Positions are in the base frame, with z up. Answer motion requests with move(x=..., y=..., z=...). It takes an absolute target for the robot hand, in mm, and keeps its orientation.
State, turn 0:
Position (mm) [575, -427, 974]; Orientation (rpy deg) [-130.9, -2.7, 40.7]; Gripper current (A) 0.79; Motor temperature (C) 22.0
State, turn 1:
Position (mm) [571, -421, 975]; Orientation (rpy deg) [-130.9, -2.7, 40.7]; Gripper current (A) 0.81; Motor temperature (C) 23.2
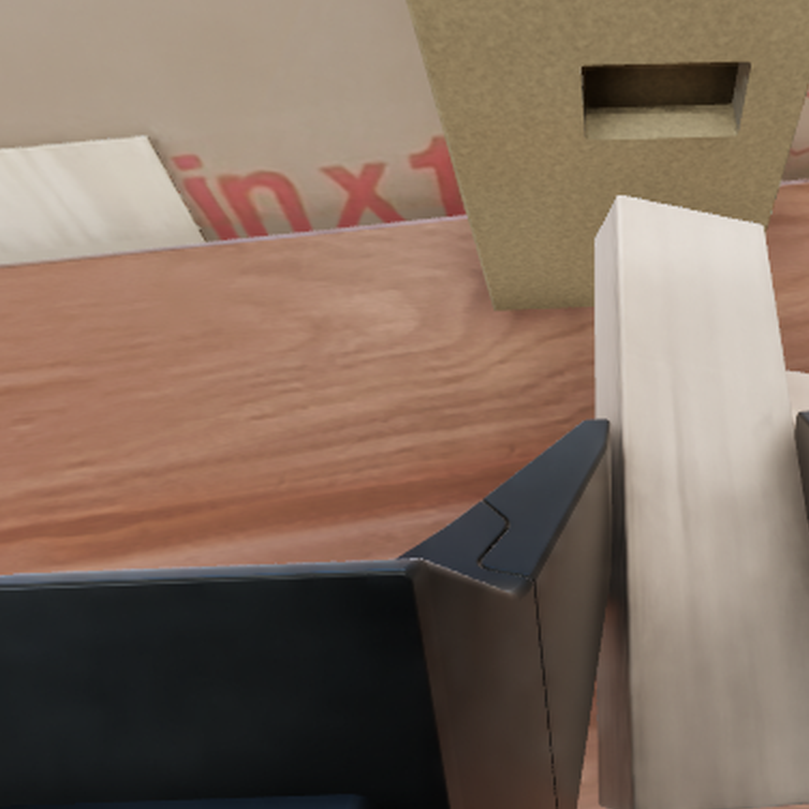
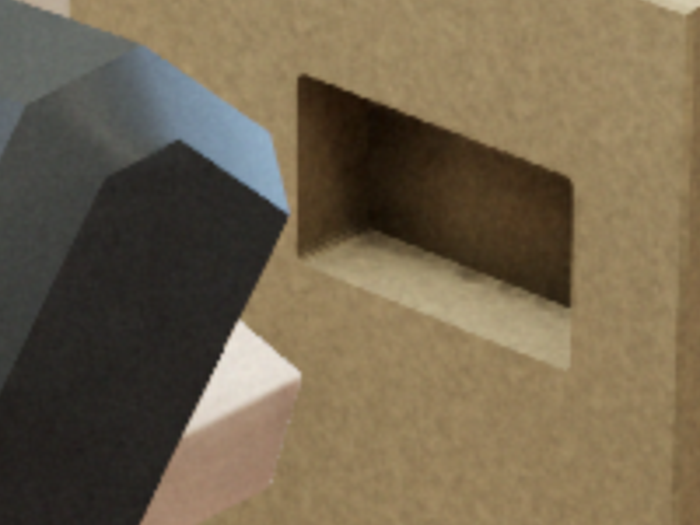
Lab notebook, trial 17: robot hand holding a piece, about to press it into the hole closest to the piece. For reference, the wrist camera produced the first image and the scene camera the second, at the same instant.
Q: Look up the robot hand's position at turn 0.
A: [575, -427, 974]
